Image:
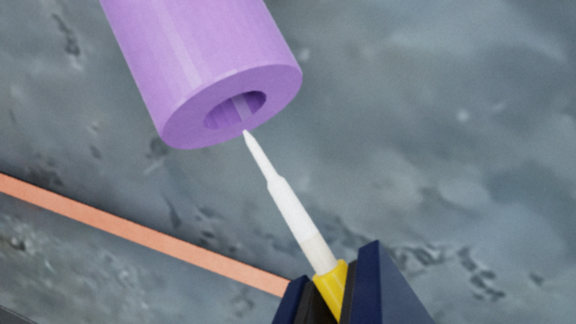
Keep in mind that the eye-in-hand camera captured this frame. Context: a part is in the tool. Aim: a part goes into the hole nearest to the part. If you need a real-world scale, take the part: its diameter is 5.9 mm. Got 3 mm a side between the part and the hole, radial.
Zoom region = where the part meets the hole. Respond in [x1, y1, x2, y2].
[60, 20, 360, 320]
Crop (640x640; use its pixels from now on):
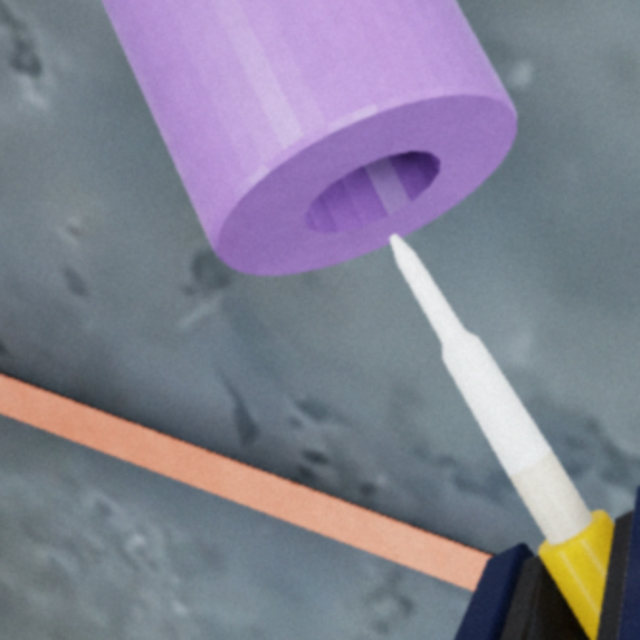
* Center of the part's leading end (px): [392, 235]
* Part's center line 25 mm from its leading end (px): [564, 519]
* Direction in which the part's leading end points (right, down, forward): [-0.52, -0.86, 0.03]
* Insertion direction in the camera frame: [-0.45, -0.87, 0.22]
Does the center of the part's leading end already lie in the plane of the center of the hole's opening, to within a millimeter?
No
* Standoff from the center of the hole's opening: 5 mm
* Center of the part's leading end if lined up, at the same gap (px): [400, 246]
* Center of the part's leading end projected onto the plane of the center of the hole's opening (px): [365, 181]
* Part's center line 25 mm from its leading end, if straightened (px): [544, 539]
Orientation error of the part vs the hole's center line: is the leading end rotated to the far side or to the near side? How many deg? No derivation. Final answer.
Near side, 11 degrees
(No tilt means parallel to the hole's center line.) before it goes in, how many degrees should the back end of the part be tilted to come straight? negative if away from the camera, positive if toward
+11°
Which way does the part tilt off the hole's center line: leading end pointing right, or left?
Left
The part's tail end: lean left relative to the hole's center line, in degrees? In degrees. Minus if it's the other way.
-5
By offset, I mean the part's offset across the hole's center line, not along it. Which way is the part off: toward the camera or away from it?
Toward the camera, 3 mm.
